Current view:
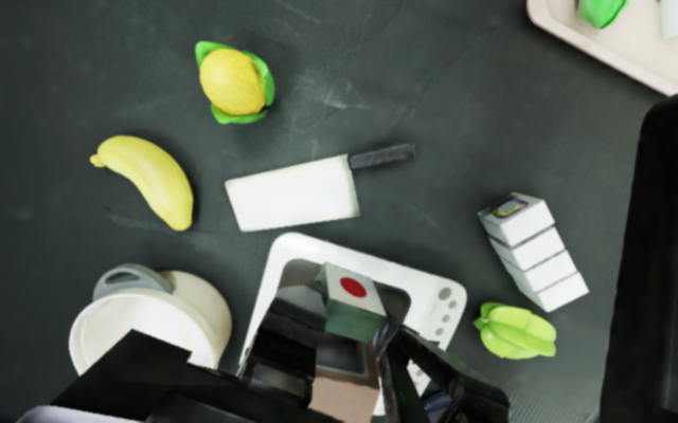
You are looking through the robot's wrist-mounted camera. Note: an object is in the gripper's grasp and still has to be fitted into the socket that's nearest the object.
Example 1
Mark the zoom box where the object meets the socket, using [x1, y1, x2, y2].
[240, 233, 430, 423]
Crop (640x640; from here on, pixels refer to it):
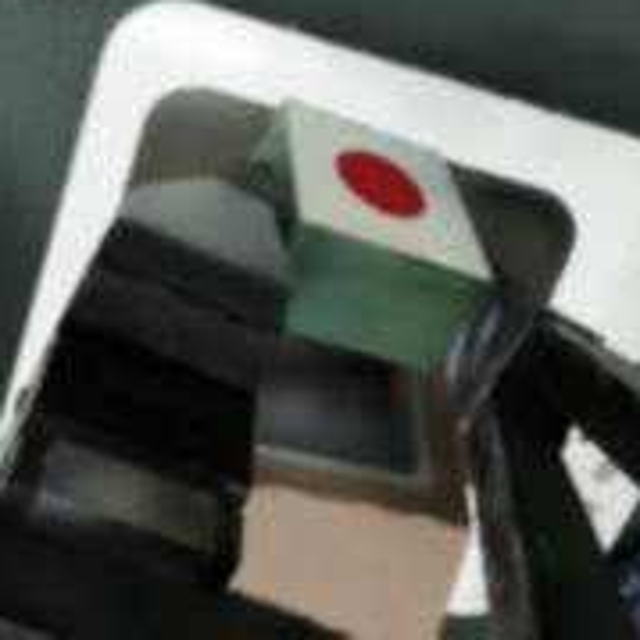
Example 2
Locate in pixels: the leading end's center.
(328, 272)
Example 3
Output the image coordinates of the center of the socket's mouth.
(321, 380)
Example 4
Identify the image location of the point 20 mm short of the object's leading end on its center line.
(376, 190)
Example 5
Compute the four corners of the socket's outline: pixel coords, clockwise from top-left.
(241, 300), (404, 335), (419, 477), (218, 435)
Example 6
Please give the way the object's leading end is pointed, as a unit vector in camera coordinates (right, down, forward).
[-0.44, 0.86, 0.26]
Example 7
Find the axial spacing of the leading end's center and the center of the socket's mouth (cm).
3.06 cm
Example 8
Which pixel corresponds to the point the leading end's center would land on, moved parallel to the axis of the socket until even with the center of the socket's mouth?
(291, 404)
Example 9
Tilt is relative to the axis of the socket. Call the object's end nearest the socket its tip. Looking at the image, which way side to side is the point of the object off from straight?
Left
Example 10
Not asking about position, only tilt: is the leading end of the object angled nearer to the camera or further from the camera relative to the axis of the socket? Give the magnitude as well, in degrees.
further, 1°
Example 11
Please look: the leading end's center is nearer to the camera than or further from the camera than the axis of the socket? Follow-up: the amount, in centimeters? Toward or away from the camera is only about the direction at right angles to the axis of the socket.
nearer, 0.91 cm
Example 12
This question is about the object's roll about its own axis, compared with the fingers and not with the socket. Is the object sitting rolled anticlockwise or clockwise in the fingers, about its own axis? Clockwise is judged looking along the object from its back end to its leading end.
anticlockwise
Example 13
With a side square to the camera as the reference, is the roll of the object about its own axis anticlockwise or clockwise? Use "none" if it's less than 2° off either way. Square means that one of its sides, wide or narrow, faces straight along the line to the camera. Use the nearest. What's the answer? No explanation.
anticlockwise
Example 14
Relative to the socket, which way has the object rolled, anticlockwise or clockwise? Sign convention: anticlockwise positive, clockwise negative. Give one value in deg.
9
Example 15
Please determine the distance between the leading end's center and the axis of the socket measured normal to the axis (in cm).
1.02 cm
